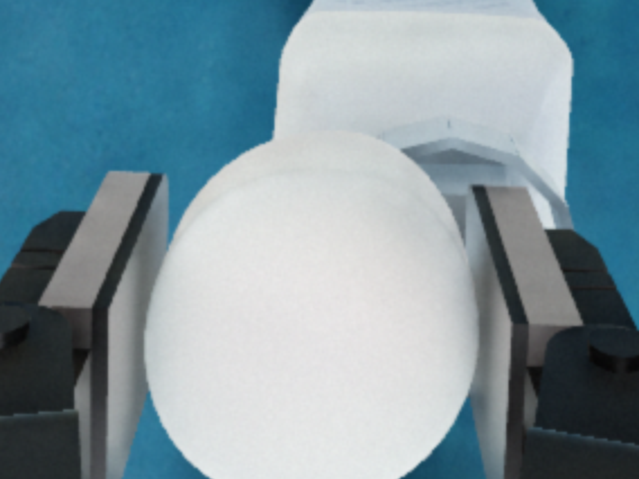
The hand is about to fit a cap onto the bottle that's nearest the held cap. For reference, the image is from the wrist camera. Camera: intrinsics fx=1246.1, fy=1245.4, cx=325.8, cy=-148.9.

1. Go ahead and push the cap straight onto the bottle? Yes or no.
No. Move the cap 15.7 mm right and 1.2 mm away from the camera. Then slide it straight on.
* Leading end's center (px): (315, 284)
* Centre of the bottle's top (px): (448, 271)
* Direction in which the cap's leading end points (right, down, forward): [0.02, -0.01, 1.00]
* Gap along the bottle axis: 6.2 mm
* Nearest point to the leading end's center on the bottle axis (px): (451, 290)
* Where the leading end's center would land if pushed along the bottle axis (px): (317, 265)
